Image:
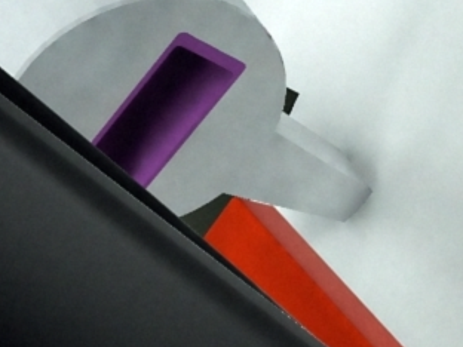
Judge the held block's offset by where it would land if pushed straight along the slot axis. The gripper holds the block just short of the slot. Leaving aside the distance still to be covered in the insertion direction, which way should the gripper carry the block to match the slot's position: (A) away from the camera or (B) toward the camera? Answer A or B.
B

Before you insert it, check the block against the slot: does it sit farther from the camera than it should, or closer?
Farther

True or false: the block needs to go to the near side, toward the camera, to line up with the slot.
True

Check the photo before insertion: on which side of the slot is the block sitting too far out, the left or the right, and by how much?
The left, 5.2 mm

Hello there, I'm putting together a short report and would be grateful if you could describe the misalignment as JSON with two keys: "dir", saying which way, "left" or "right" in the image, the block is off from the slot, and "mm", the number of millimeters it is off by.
{"dir": "left", "mm": 5.2}

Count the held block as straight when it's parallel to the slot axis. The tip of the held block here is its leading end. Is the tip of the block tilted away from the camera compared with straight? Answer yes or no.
no

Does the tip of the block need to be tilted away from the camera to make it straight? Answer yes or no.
yes

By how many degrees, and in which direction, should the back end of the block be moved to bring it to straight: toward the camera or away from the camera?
2°, toward the camera

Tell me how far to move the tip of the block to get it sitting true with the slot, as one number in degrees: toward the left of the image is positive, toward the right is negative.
-7°

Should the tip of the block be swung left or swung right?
It should be swung right.
